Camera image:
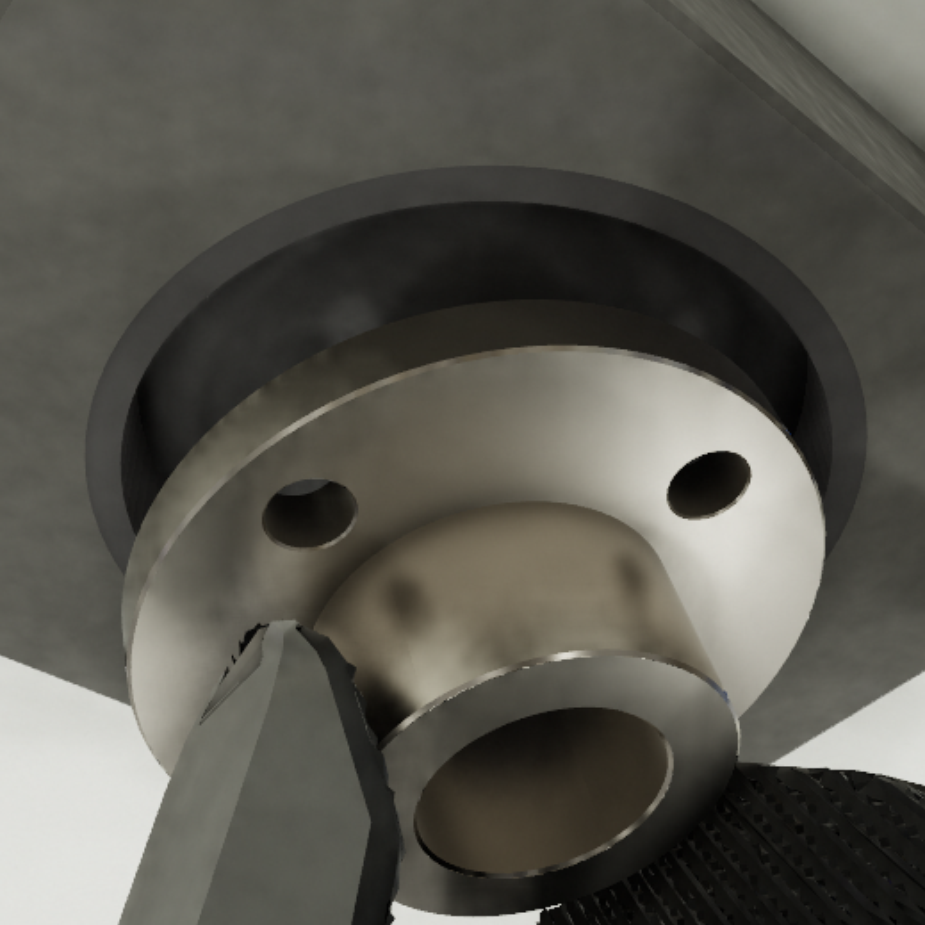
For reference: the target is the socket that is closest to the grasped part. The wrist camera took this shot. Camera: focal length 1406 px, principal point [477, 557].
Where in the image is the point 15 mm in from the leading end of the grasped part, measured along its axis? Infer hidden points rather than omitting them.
[520, 727]
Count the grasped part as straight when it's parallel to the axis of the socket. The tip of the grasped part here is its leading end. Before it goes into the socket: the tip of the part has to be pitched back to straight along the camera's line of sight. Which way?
Toward the lens
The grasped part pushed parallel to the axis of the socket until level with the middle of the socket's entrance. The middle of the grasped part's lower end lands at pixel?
[468, 498]
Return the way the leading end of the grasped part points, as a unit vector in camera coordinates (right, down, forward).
[-0.24, -0.67, 0.70]
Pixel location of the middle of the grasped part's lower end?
[473, 591]
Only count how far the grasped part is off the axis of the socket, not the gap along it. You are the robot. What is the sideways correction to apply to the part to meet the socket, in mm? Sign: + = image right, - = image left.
+0.9 mm
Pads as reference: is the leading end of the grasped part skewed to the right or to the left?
left
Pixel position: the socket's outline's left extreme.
[129, 519]
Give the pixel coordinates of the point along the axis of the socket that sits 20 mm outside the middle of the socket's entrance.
[488, 682]
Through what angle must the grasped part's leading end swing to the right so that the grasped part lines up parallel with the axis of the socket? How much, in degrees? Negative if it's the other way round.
12
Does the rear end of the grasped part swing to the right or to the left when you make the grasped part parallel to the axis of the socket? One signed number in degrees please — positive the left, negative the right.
12
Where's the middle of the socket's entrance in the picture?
[478, 501]
